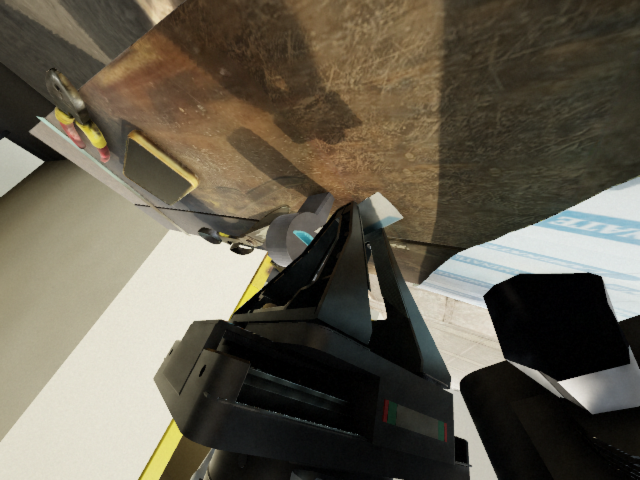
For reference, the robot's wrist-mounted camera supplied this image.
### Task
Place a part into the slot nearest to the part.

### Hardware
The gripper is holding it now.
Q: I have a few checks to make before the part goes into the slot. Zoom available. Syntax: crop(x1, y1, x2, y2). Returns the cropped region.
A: crop(230, 150, 420, 340)
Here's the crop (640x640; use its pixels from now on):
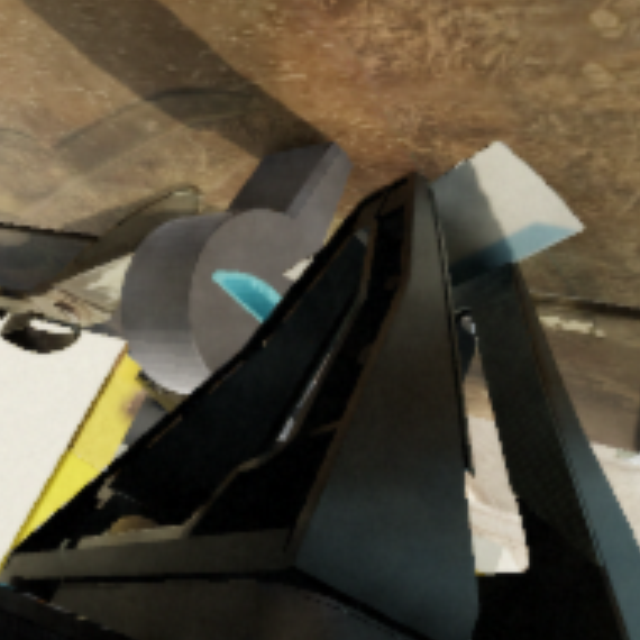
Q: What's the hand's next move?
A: Swing the part's rear end 21° down in the image, pivoting on its leading end. Move the part 9 mm away from the camera. Then guide it straight in.
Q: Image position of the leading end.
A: (326, 302)
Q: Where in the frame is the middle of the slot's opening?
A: (267, 305)
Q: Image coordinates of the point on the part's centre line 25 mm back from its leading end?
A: (421, 249)
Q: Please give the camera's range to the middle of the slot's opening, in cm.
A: 17.9 cm
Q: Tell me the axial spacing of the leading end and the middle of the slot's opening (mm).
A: 28
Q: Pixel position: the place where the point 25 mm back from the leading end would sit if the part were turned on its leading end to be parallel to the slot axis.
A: (429, 301)
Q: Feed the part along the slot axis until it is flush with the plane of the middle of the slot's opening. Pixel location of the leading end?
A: (237, 302)
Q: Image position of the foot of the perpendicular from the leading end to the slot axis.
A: (356, 304)
